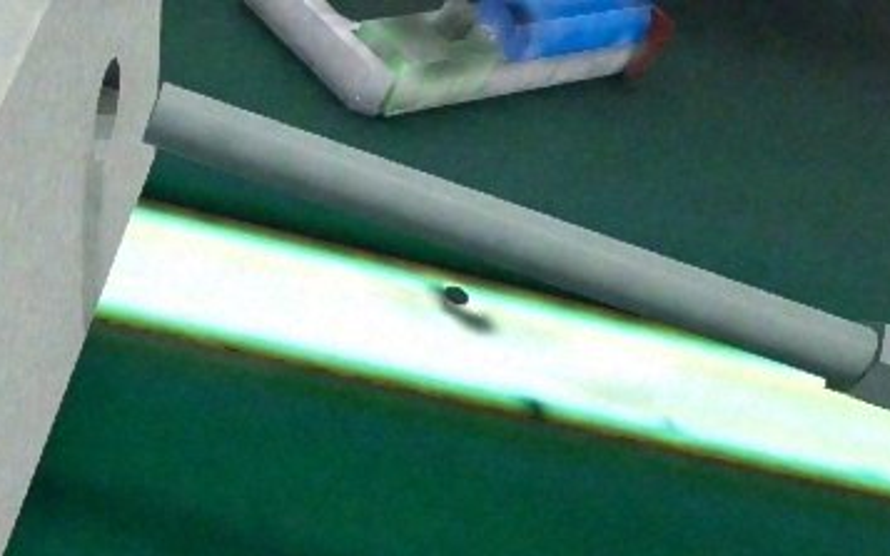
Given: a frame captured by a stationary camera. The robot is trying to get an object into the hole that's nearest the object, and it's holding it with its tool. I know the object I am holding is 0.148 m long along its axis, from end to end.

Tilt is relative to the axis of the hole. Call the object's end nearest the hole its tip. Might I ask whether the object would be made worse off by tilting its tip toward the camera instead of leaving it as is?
Yes

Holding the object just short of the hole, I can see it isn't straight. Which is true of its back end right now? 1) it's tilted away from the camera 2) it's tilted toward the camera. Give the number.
1

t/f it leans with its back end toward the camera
false

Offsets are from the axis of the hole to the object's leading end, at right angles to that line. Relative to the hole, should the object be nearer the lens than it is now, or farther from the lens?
Farther

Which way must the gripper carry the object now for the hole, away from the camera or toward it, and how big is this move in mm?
Away from the camera, 6.5 mm.

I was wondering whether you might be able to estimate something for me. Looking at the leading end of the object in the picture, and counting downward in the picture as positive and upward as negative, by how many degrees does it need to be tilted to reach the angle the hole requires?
+11°

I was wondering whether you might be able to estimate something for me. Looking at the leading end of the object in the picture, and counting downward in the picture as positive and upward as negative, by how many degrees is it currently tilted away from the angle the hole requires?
-11°
